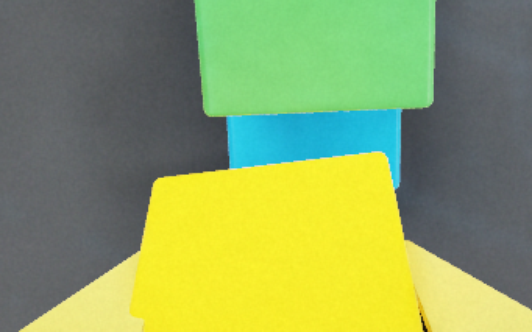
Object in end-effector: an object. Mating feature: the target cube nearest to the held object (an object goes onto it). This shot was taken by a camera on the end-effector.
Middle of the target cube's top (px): (314, 121)
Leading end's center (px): (285, 251)
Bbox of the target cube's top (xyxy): [221, 38, 404, 197]
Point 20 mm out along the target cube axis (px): (322, 192)
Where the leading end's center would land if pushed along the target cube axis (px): (278, 119)

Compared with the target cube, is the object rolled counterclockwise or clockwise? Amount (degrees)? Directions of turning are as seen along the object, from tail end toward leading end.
7.0 degrees counterclockwise

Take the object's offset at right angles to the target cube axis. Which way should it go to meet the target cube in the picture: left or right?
Right

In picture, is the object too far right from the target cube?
No

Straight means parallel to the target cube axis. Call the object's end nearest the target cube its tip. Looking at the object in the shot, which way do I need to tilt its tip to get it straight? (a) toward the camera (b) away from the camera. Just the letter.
b

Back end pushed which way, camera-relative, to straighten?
Toward the camera.

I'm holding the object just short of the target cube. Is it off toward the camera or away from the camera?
It's off toward the camera.

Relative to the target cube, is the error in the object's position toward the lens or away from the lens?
Toward the lens
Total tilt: 3.4 degrees
